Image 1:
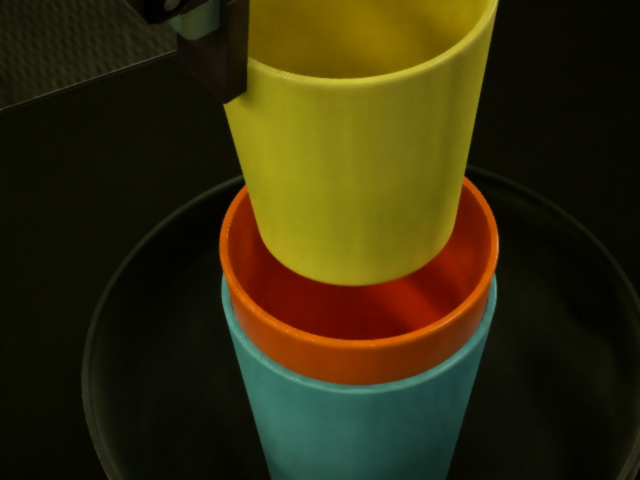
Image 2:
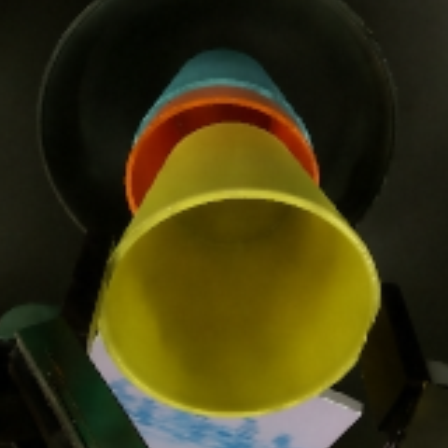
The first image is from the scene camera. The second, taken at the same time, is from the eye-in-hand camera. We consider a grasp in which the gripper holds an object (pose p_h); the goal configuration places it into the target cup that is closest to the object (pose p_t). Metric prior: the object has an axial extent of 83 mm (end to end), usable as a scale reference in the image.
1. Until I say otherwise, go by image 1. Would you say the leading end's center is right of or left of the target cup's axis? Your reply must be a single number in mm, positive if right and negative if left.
-0.8

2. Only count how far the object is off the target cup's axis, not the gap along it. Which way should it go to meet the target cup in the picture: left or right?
Right
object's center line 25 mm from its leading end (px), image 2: (233, 216)

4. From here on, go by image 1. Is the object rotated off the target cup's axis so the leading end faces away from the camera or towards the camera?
towards

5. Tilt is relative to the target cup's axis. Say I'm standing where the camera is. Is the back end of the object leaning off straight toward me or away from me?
Away

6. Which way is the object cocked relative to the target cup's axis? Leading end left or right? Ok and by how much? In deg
2° right

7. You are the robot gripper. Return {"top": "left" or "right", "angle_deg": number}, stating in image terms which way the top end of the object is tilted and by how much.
{"top": "left", "angle_deg": 2}
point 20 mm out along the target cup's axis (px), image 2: (223, 215)
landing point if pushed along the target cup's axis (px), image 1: (356, 228)
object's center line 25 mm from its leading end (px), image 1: (353, 153)
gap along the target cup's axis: 3.7 mm
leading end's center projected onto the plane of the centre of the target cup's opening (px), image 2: (230, 182)
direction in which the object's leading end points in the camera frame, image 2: [-0.11, -0.48, 0.87]
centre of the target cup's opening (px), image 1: (359, 239)
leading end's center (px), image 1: (356, 219)
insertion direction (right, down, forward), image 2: [-0.08, -0.54, 0.84]

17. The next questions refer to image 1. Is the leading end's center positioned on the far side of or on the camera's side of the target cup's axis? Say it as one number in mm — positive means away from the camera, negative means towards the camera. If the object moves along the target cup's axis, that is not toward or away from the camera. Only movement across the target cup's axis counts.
+4.3

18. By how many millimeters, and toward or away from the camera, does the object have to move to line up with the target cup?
4.3 mm toward the camera.
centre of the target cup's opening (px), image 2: (223, 189)
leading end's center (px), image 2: (230, 186)

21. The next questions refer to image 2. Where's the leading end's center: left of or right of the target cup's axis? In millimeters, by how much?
2.9 mm right
